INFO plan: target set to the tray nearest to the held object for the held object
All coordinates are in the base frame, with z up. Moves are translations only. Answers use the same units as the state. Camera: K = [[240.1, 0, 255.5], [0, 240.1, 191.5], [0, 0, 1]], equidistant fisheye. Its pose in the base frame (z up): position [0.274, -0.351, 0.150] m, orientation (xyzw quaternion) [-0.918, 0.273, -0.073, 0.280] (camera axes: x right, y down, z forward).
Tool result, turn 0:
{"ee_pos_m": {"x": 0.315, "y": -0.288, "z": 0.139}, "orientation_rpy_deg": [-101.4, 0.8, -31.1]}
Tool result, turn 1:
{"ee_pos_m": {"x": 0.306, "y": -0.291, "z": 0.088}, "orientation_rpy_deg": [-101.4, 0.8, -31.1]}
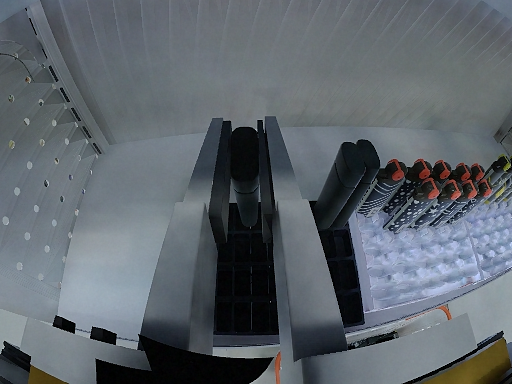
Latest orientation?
[-101.4, 0.8, -31.1]
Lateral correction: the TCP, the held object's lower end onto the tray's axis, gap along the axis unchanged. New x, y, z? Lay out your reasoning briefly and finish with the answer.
Now at {"x": 0.306, "y": -0.291, "z": 0.088}
Move by {"x": 0.002, "y": 0.003, "z": 0.000}
x: 0.306 + 0.002 = 0.308
y: -0.291 + 0.003 = -0.288
z: 0.088 + 0.000 = 0.088
Answer: {"x": 0.308, "y": -0.288, "z": 0.088}
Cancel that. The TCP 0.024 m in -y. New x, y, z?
{"x": 0.306, "y": -0.315, "z": 0.088}
